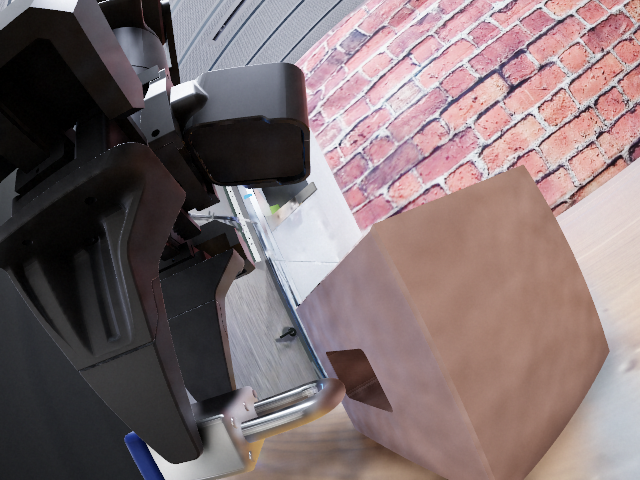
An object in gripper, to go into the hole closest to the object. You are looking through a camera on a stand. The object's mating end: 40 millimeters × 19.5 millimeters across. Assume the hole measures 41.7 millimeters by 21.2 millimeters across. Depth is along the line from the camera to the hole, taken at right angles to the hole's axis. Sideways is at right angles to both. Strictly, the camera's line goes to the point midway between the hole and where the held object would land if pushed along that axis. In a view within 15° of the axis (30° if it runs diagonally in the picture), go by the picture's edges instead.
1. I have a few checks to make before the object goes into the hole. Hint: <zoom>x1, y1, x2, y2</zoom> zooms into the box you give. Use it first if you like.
<zoom>50, 120, 410, 480</zoom>
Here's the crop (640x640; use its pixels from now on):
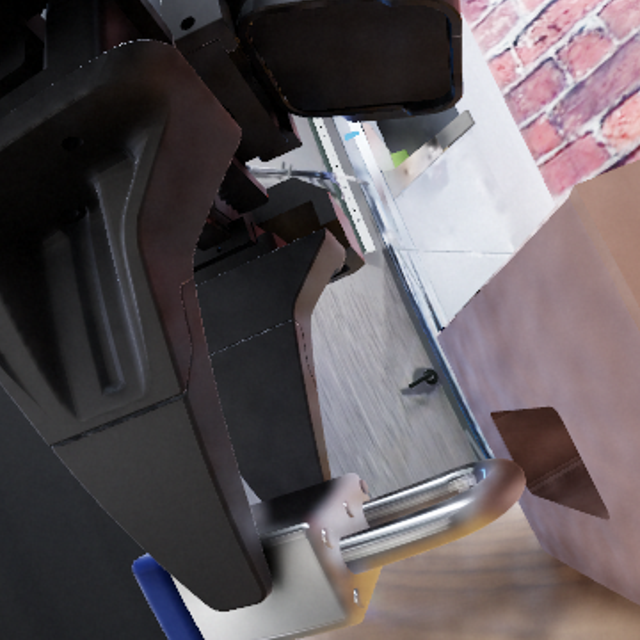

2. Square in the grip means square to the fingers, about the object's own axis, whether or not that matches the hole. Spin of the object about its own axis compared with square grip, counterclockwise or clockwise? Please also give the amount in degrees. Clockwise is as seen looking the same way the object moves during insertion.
4 deg clockwise

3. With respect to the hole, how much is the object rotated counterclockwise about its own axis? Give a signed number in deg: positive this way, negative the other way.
-3

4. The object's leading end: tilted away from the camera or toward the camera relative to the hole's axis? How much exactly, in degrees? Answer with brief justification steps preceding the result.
If it were straight, the object would be seen about 77° from end-on
It's seen about 89° from end-on
Its tail end leans 89 - 77 = 12° away from the camera, so its leading end points toward the camera
So: 12 deg toward

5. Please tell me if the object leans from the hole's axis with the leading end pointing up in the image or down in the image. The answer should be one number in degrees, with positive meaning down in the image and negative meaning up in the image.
5

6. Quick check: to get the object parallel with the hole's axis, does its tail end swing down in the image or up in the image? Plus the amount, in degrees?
5 deg down

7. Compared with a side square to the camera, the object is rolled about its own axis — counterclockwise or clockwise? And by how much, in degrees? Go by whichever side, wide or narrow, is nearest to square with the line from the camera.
15 deg clockwise

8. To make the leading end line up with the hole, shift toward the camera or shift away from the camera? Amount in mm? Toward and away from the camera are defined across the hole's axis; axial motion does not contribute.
0.1 mm away

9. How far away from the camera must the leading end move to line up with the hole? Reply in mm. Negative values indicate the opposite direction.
0.1

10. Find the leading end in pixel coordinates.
(523, 471)

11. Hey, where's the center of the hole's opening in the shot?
(540, 458)

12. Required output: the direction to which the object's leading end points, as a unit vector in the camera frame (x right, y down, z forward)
[0.92, -0.38, 0.14]

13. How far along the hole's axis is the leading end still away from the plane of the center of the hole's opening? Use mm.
4.0 mm

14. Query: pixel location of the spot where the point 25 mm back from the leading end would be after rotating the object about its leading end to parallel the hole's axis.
(400, 532)

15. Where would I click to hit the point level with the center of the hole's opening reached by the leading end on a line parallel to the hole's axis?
(541, 461)
